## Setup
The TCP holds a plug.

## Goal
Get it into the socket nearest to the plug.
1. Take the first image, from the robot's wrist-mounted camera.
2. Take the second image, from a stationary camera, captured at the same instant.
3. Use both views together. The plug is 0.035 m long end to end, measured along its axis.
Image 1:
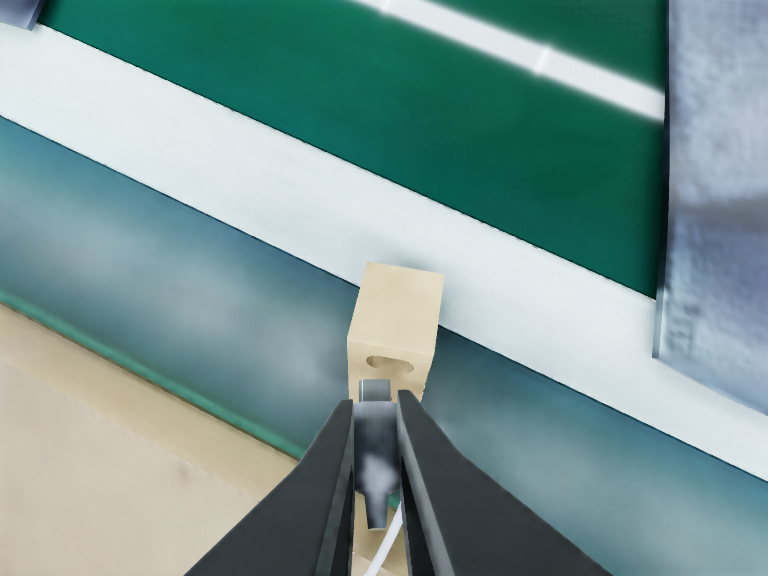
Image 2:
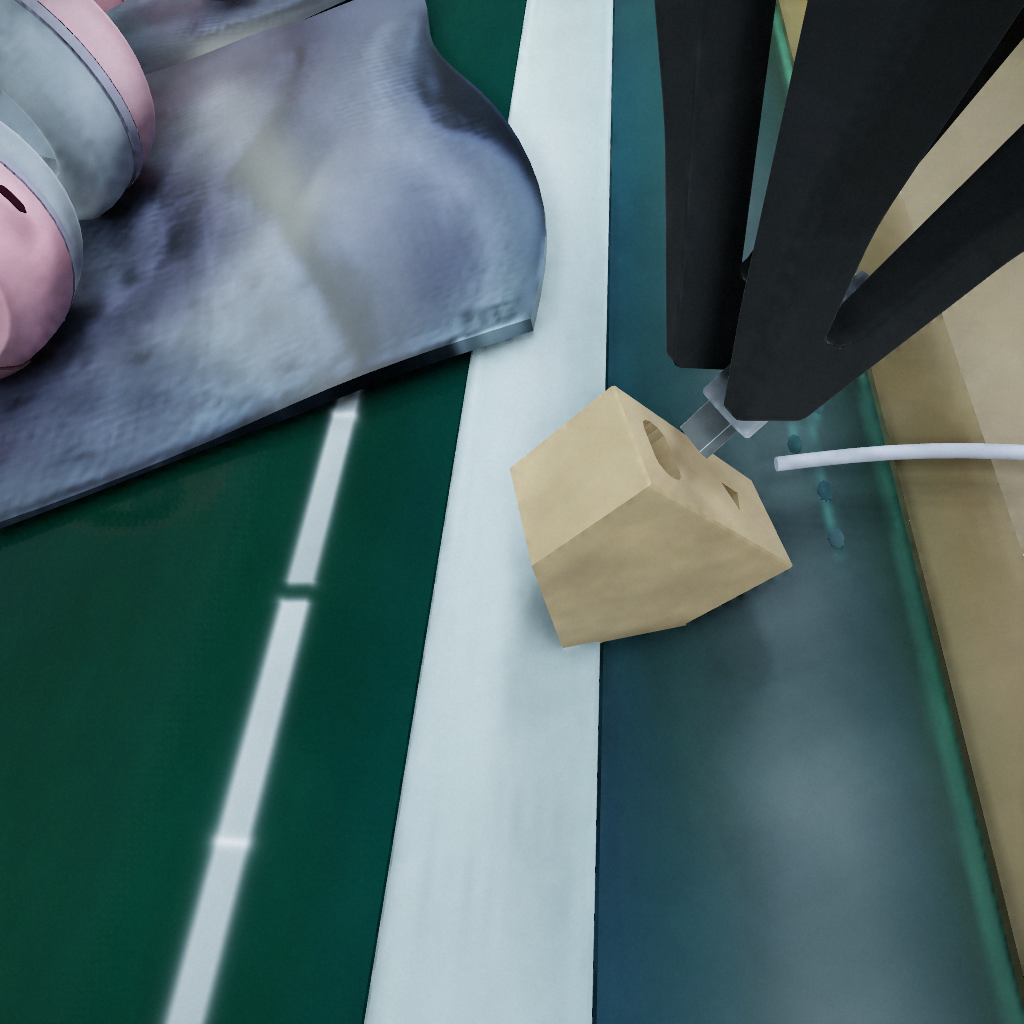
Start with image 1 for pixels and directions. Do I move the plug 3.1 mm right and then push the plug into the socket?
Not yet. Swing the plug's back end 12° left, pivoting on its leading end. Then make that move, and guide it straight in.
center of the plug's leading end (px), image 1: x=374, y=381
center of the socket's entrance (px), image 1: x=389, y=364
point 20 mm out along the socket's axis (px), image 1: x=376, y=437
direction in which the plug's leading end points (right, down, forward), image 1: [-0.03, -0.83, 0.56]
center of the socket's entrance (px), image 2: x=661, y=449
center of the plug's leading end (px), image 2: x=693, y=442
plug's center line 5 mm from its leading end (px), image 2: x=716, y=421
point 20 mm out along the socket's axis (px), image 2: x=762, y=377
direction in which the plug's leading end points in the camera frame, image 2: [-0.66, 0.66, 0.36]
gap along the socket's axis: 5.7 mm
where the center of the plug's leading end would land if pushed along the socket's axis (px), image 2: x=665, y=461
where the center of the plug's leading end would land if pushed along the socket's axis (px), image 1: x=378, y=361

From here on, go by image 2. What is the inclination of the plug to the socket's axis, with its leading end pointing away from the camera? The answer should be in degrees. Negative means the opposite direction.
-9

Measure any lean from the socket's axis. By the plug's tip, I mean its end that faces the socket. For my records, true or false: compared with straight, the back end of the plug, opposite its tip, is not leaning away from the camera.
False
